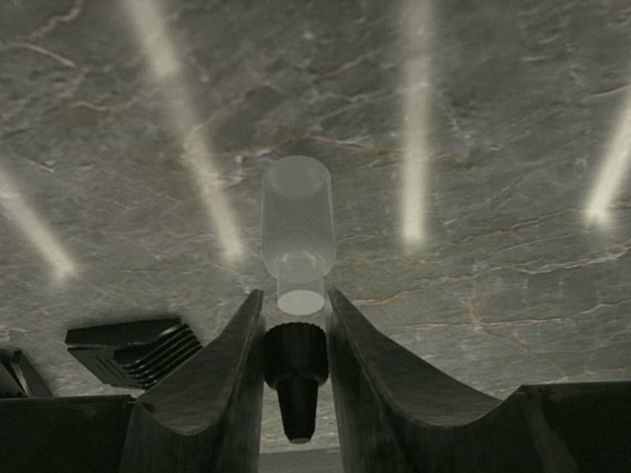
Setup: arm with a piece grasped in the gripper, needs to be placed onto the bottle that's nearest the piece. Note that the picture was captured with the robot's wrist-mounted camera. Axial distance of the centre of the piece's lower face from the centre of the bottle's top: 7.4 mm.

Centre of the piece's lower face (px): (294, 336)
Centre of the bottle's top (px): (300, 302)
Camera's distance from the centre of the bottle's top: 14.7 cm
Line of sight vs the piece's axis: 63.6°
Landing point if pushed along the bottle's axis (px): (293, 310)
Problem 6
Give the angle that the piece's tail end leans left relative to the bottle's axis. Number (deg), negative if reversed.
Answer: -1.3
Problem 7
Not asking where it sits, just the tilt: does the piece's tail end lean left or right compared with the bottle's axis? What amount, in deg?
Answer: Right, 1.3°
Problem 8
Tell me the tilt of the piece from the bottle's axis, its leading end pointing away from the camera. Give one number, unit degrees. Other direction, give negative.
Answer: -2.3
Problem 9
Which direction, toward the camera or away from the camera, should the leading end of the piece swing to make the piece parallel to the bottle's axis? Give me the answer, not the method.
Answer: Away
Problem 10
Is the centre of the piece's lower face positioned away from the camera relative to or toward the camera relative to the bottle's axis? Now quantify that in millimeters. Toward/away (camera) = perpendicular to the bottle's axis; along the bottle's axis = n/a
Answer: Away, 3.4 mm
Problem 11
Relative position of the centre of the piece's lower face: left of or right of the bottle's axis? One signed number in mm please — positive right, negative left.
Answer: -1.8
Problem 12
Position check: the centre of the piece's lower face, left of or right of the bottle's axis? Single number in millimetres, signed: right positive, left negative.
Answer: -1.8
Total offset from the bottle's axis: 3.8 mm
